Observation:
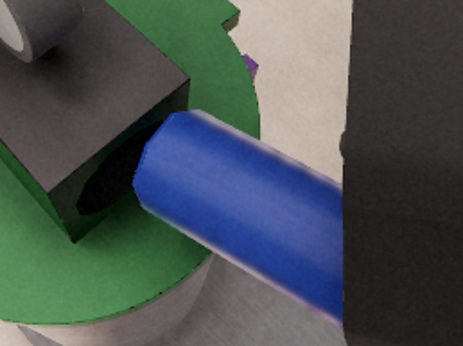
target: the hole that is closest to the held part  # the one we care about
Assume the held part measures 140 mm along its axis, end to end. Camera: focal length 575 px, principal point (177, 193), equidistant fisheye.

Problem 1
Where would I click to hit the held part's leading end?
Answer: (165, 155)
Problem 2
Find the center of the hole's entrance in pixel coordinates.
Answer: (126, 169)
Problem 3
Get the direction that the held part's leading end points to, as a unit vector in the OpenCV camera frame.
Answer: [-0.81, -0.47, 0.36]
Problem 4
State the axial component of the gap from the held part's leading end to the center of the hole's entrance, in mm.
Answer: 6.9 mm
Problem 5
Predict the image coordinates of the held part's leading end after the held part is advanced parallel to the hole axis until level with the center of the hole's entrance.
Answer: (143, 133)
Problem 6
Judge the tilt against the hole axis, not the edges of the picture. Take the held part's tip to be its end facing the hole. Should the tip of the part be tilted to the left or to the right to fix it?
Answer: The tip should be tilted to the right.
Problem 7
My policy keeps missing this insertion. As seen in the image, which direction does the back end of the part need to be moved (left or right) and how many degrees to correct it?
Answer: Left, 14 degrees
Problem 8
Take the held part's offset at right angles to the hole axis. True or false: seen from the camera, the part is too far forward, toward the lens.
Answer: True
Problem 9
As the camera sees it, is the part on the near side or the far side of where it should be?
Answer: the near side
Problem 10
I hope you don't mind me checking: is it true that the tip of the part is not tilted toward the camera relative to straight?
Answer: Yes
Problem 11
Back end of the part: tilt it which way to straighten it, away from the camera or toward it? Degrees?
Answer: Away from the camera, 8°
